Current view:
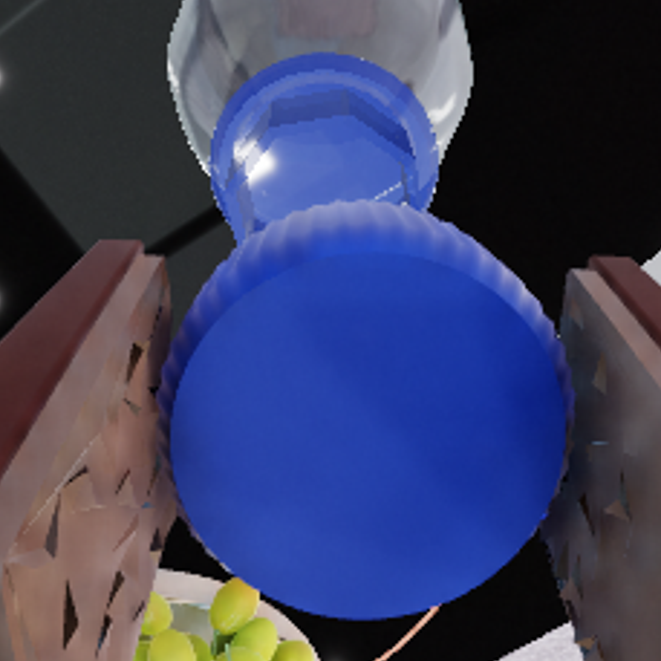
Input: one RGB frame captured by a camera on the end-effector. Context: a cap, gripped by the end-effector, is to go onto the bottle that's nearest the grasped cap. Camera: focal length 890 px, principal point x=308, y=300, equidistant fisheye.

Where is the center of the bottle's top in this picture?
x=325, y=211
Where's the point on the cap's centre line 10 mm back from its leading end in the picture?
x=365, y=420
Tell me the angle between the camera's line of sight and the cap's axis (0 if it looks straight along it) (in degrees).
18
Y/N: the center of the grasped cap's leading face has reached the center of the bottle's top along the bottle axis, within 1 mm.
No
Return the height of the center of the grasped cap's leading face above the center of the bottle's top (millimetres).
37.2
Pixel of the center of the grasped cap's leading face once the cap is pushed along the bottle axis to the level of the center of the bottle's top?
x=344, y=211
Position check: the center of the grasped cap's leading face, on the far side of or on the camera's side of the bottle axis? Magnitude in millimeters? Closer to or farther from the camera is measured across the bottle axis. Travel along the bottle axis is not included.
0.2 mm to the far side
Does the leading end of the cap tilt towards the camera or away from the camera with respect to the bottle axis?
Away
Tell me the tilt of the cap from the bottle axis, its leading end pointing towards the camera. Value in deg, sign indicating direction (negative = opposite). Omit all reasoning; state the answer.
-15
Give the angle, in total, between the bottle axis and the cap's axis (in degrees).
15
